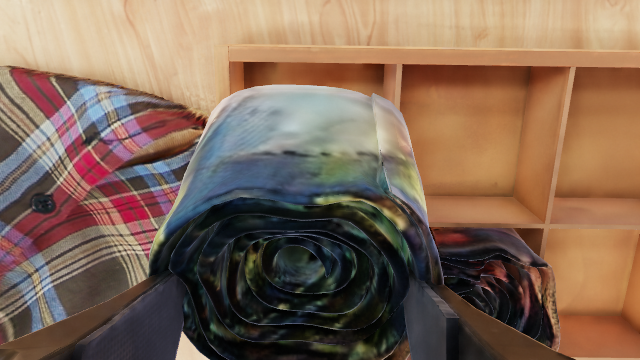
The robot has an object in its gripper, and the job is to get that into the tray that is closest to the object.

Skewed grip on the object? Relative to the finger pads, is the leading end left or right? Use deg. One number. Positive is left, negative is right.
-1.0
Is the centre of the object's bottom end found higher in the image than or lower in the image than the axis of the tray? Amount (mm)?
0 mm
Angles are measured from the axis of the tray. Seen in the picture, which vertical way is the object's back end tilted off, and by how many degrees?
Down, 20.1°
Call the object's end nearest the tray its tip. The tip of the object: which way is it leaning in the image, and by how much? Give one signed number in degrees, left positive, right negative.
-1.6°
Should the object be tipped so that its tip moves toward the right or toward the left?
Its tip should move toward the left.
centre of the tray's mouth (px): (312, 145)
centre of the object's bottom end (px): (307, 176)
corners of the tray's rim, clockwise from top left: (228, 60), (397, 63), (388, 222), (234, 220)
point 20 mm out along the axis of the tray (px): (311, 155)
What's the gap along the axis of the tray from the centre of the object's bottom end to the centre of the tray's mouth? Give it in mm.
Can't tell exactly from nearly end-on: about 36 to 61 mm. A look from the side would settle it.
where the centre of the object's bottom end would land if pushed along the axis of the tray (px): (310, 145)
